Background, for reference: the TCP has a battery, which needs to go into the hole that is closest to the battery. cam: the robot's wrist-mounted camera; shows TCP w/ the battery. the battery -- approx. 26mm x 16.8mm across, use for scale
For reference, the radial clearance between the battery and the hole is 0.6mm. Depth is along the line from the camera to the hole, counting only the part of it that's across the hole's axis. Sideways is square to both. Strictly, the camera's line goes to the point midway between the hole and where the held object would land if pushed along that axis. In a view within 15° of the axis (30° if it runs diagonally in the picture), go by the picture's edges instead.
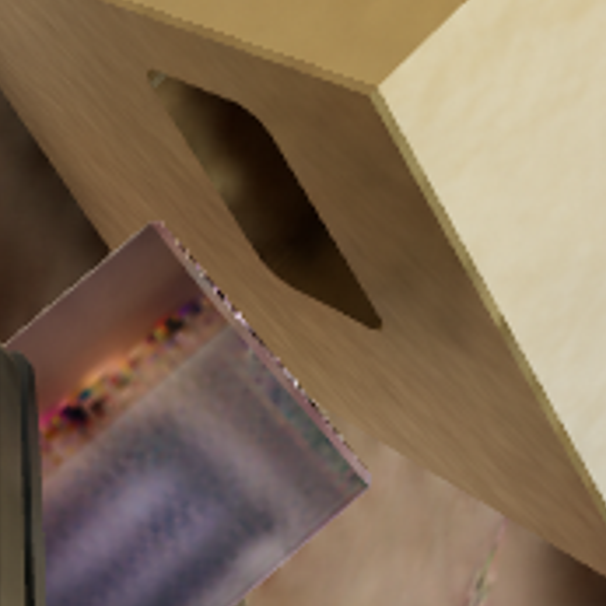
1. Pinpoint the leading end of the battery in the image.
(265, 347)
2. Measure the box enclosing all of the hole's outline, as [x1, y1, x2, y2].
[136, 62, 393, 340]
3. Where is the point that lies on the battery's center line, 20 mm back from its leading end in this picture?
(82, 504)
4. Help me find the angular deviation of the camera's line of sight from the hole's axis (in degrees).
73.0 degrees
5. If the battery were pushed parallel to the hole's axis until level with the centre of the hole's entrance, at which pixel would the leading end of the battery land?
(339, 273)
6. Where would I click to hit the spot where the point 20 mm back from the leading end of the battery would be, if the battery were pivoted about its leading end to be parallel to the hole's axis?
(94, 521)
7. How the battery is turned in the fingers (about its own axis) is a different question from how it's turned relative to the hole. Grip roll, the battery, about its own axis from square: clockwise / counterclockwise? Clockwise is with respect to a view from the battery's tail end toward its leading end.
clockwise
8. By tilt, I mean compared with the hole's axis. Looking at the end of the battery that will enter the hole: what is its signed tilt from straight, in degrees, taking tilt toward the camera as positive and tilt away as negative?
15.0°
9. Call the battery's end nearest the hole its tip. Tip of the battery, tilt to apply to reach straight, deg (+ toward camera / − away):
-15.0°
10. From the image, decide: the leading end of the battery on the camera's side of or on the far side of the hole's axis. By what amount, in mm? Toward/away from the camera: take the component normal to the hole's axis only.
camera's side, 1 mm
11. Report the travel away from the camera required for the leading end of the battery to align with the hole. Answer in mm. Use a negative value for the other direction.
+1
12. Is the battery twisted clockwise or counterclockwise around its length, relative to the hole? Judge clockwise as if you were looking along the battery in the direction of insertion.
counterclockwise
